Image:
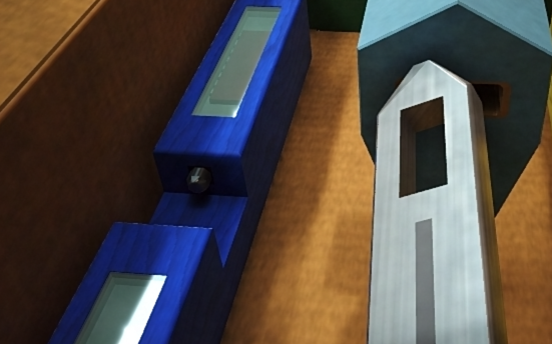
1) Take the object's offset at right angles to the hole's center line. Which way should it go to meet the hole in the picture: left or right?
Right

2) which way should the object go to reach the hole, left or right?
right

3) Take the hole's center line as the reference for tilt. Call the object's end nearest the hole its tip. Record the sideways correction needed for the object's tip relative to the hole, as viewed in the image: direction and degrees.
Right, 3°

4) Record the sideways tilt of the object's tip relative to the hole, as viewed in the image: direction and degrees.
Left, 3°

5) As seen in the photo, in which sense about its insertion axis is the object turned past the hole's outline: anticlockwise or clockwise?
anticlockwise

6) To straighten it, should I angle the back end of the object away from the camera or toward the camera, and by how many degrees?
Toward the camera, 8 degrees

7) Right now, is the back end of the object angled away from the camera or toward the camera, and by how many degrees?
Away from the camera, 8 degrees

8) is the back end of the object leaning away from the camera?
yes

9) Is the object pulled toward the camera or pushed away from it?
pulled
